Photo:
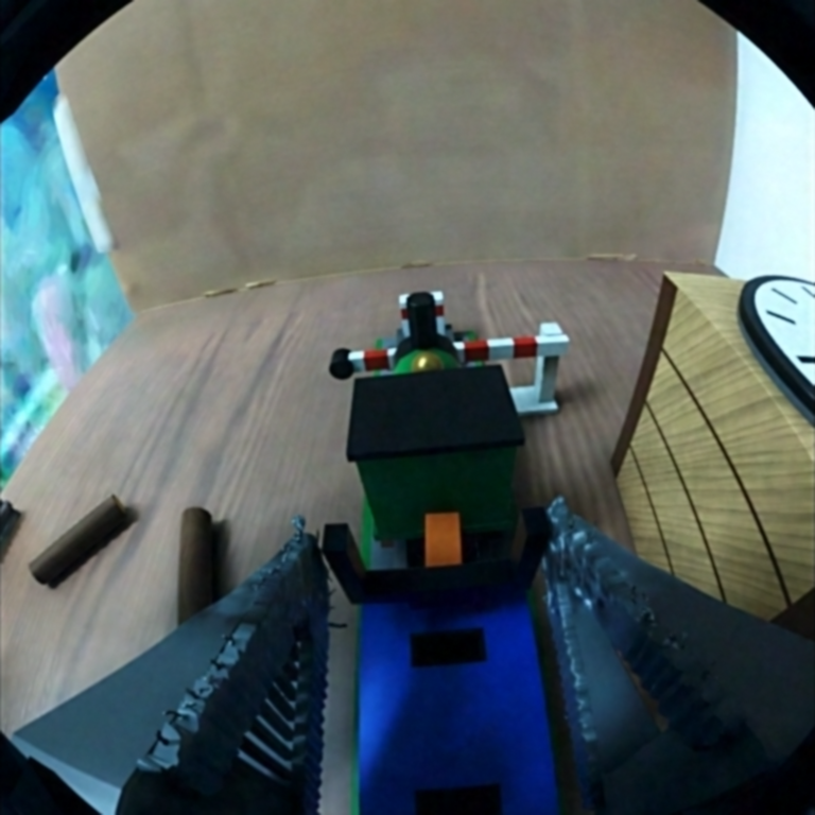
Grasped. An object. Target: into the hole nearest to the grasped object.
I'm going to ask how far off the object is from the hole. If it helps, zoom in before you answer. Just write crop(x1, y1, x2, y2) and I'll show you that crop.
crop(350, 530, 550, 730)
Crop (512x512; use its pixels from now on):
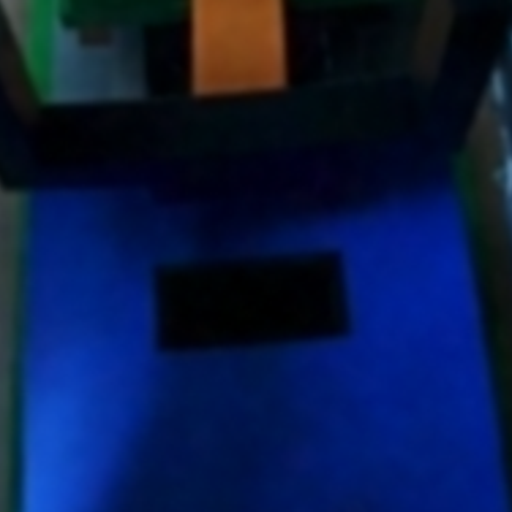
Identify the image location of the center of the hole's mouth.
(250, 302)
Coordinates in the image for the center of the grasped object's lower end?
(233, 178)
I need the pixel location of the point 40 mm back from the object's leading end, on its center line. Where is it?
(219, 19)
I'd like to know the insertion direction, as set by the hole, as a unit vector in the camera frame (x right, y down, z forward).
[0.10, 0.74, 0.66]
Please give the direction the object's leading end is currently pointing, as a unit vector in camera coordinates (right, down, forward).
[0.10, 0.75, 0.65]
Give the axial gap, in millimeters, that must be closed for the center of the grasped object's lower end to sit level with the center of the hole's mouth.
Can't tell exactly when looking along the axis: probably 0 to 11 mm. A look from the side would settle it.
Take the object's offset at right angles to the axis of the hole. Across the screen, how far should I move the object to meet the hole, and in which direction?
1 mm to the right
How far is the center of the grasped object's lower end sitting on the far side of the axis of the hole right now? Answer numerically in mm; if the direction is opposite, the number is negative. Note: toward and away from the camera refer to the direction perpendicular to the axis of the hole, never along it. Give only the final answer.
15
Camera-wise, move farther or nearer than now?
Nearer
